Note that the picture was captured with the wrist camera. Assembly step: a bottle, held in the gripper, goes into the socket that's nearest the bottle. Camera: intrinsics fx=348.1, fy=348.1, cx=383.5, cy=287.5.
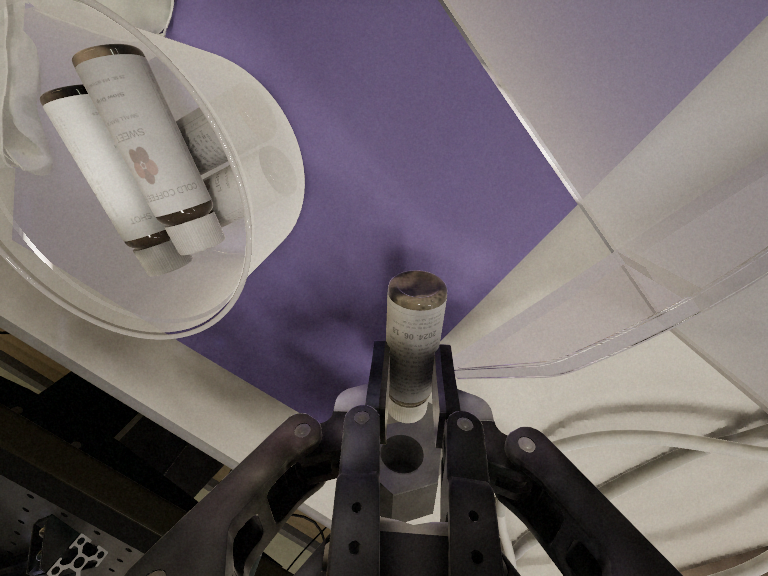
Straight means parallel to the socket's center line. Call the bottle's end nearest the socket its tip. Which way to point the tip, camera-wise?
Toward the camera.

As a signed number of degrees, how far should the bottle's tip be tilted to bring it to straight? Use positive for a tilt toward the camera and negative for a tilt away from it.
+7°

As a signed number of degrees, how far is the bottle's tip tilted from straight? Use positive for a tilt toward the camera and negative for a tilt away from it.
-7°
